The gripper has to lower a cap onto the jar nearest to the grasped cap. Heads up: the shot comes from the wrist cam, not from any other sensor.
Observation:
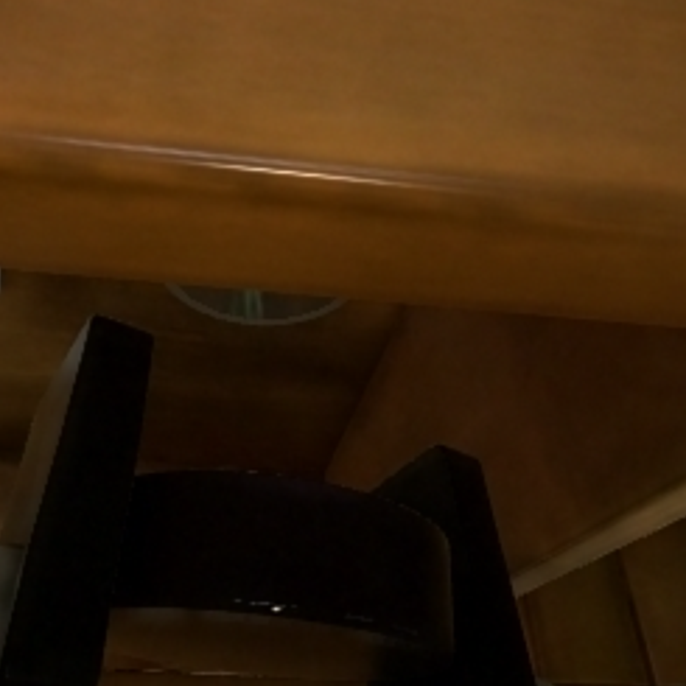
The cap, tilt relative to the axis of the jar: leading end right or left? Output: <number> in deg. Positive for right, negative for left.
4
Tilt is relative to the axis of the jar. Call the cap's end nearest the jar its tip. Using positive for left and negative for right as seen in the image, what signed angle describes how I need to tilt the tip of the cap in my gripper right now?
4°
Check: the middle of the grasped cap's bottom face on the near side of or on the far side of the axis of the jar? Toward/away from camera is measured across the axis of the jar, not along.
Near side
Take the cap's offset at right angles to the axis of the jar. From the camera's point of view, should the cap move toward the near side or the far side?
Toward the far side.
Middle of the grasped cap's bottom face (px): (260, 540)
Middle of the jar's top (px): (261, 266)
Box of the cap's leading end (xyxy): [75, 468, 448, 586]
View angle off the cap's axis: 74°
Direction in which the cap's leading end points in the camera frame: [0.08, -0.82, 0.57]
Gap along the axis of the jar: 51.2 mm
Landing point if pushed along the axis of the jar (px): (273, 226)
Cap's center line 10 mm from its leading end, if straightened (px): (256, 631)
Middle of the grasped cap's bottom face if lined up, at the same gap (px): (245, 562)
